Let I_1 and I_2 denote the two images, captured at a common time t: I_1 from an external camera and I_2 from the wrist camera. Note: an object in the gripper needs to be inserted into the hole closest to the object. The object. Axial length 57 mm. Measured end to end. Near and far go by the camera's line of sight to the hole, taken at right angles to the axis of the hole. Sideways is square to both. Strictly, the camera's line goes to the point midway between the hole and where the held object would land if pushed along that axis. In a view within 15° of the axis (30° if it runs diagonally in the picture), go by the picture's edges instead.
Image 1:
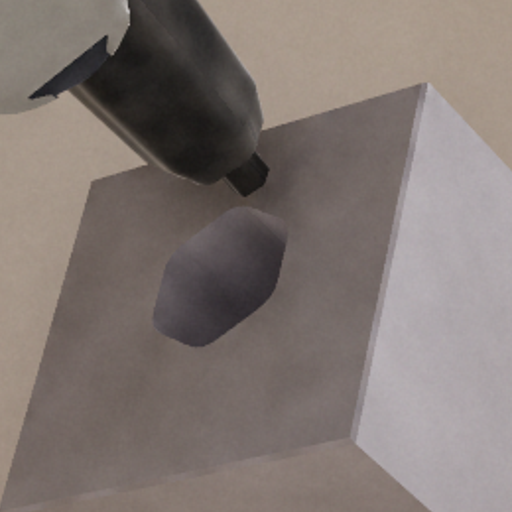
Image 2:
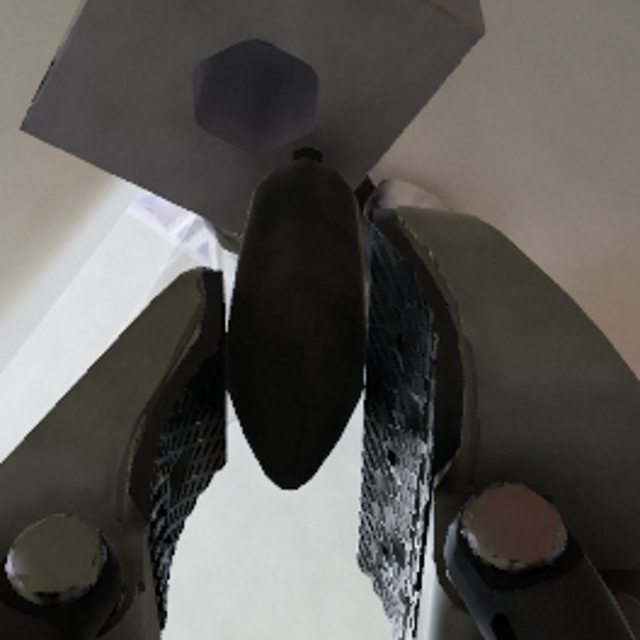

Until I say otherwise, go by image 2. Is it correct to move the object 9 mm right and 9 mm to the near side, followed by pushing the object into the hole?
Not yet. That move goes the wrong way. Swing the object's rear end 3.8° to the near side, pivoting on its leading end. Shift the object 9 mm left and 9 mm to the near side. Then slide it straight in.
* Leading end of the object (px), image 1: (250, 179)
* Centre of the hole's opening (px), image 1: (219, 275)
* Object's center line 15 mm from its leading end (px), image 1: (184, 104)
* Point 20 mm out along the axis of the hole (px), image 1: (120, 184)
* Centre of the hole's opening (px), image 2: (255, 98)
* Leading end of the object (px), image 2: (307, 160)
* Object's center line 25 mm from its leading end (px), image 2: (300, 277)
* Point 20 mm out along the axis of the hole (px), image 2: (242, 177)
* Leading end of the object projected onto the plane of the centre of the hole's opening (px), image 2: (307, 149)
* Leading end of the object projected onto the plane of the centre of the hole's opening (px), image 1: (263, 191)
